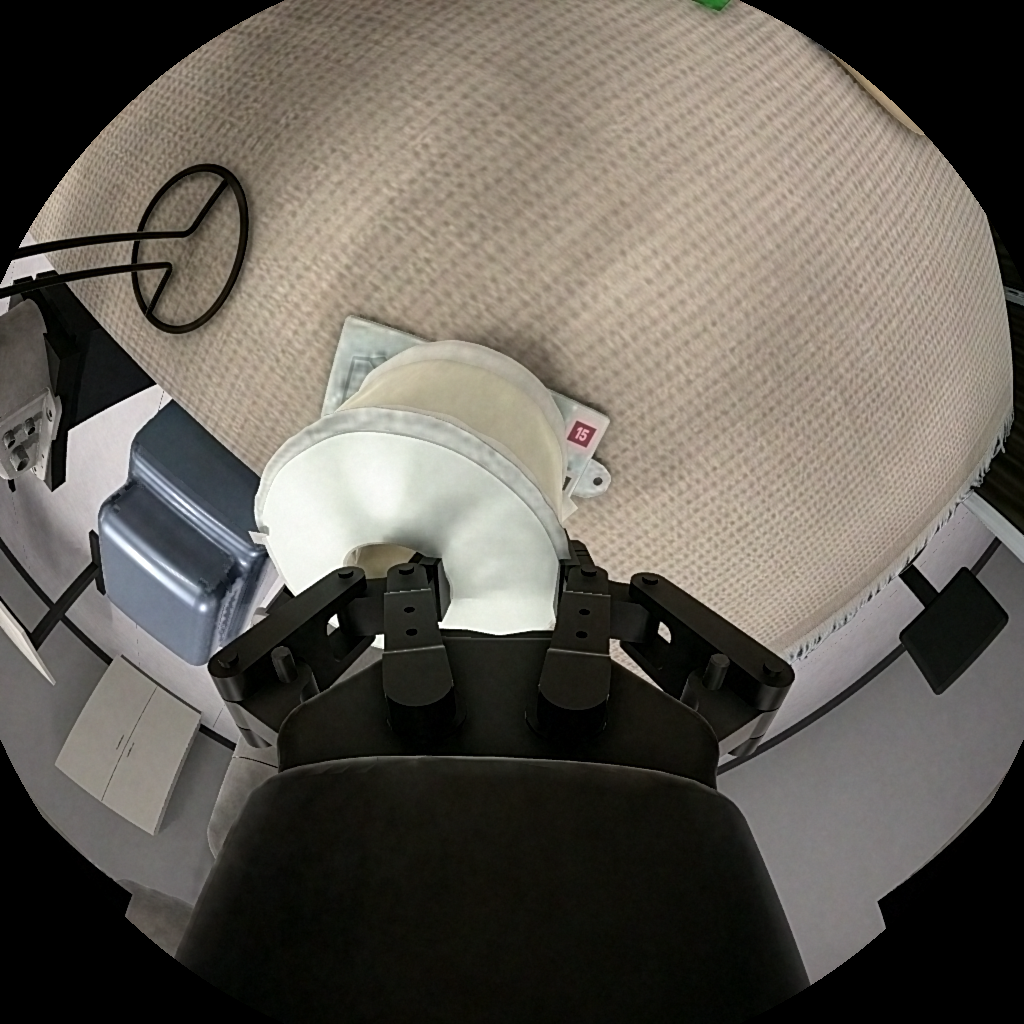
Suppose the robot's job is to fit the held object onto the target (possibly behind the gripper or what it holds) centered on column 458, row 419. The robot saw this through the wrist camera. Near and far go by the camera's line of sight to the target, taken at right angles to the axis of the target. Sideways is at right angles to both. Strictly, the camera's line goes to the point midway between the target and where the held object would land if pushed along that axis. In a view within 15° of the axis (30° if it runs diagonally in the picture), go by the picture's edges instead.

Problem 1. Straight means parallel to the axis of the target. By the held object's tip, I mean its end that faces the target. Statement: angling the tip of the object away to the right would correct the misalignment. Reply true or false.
false
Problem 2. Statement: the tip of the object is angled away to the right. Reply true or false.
true
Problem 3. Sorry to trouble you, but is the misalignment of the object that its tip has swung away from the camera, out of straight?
No
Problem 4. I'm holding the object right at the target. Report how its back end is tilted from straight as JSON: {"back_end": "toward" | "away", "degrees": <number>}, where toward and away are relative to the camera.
{"back_end": "away", "degrees": 7.7}
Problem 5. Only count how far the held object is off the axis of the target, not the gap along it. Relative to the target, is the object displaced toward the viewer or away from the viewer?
Away from the viewer
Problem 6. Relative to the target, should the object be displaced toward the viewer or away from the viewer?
Toward the viewer
